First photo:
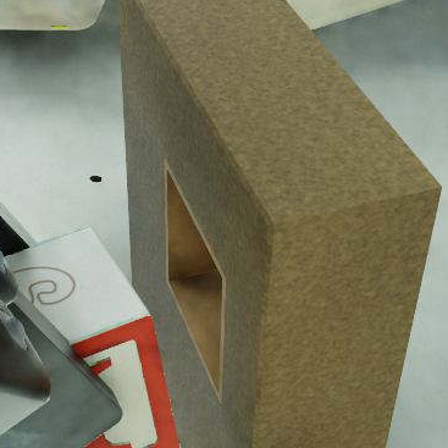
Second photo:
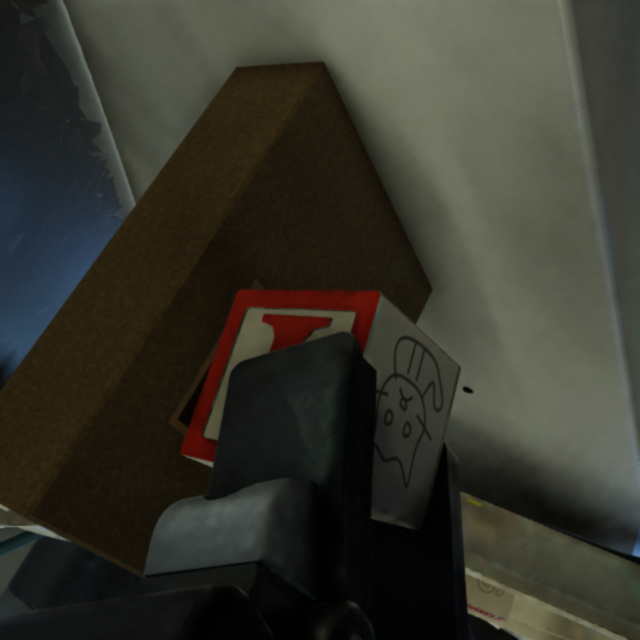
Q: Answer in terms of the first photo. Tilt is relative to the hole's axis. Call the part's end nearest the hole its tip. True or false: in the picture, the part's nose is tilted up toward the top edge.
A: True
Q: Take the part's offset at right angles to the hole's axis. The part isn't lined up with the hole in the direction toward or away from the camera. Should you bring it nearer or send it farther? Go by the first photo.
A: Farther
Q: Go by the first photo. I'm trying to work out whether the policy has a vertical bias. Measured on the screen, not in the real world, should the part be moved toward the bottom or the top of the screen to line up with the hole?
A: Top
